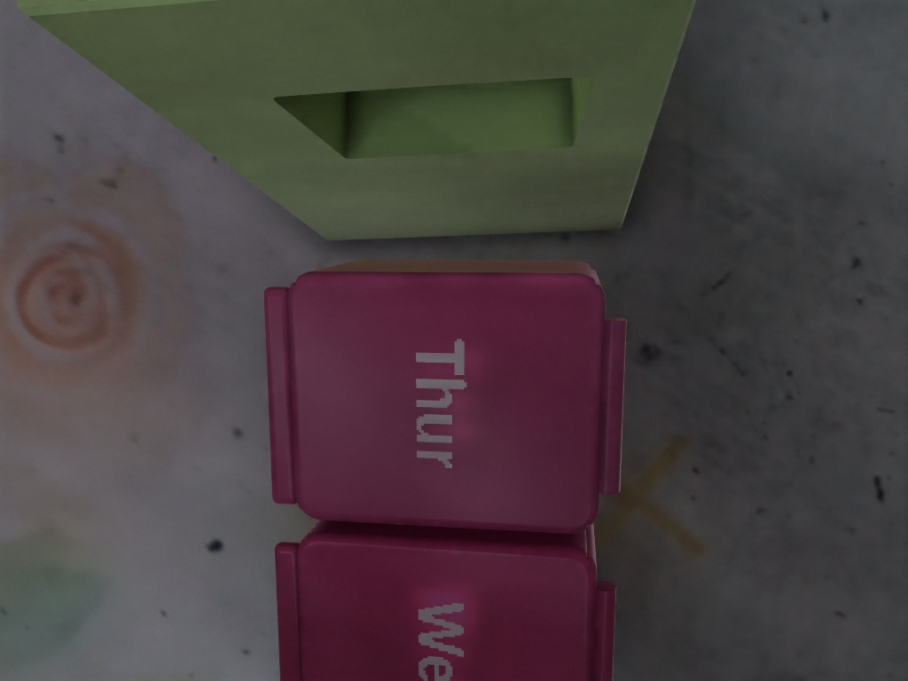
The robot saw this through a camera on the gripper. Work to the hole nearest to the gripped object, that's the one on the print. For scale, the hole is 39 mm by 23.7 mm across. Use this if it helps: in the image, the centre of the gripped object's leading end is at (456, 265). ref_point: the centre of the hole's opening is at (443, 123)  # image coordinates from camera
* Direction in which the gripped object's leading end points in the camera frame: [0.00, -0.99, -0.16]
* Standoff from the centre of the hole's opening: 21.5 mm
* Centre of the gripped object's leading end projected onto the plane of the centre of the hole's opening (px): (455, 85)

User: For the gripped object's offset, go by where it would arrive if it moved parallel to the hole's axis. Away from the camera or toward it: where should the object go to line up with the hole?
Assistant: Away from it

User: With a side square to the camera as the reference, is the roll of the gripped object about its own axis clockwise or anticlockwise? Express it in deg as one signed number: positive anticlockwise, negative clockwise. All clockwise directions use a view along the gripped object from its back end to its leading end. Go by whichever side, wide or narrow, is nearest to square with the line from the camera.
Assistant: +8

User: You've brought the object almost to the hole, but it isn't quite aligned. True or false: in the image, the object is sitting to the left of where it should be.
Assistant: False

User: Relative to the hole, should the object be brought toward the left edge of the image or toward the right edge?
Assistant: It should be brought toward the left edge.

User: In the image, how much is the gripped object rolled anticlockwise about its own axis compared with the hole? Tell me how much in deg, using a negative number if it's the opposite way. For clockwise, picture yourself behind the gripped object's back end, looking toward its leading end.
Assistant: +1

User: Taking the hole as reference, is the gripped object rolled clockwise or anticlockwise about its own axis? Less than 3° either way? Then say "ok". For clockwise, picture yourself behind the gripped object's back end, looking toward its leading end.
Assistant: ok

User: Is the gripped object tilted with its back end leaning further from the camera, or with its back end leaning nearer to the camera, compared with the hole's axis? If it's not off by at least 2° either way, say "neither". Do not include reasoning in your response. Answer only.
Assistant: Further
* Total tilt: 15°
